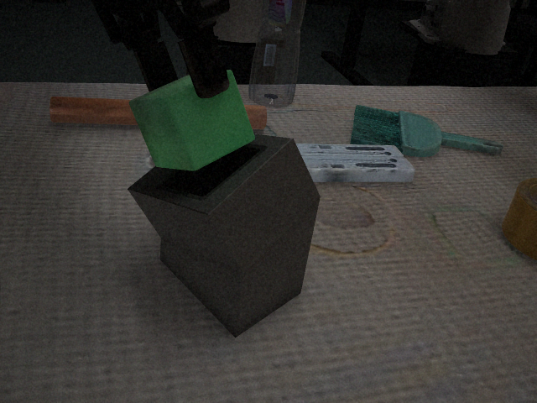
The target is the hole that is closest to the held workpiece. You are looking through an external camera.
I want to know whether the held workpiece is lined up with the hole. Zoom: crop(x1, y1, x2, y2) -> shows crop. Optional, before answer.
crop(100, 40, 280, 220)
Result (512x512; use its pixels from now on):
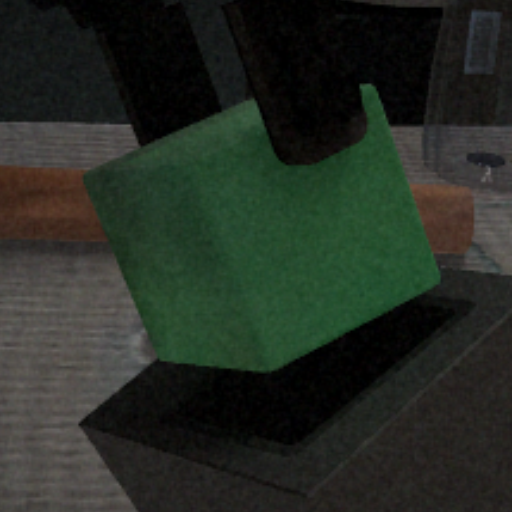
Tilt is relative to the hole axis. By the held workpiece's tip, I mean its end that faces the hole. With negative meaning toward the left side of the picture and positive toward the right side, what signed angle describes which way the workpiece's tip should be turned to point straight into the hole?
+9°
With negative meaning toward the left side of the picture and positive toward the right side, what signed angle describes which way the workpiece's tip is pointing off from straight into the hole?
-9°
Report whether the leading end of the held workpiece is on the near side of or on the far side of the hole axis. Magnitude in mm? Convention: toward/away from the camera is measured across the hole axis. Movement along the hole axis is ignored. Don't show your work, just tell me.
Far side, 9.6 mm
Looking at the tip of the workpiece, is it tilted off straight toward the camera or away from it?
Toward
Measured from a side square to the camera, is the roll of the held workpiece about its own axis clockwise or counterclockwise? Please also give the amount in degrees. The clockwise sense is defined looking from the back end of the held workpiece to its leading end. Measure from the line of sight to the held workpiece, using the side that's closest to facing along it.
Counterclockwise, 29 deg
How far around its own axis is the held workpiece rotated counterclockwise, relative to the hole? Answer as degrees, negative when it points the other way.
1
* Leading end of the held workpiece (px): [298, 323]
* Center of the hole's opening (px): [312, 363]
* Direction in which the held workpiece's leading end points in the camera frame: [0.30, 0.88, 0.37]
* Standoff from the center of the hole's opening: 6.9 mm
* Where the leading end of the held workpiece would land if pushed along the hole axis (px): [310, 345]
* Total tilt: 12 deg
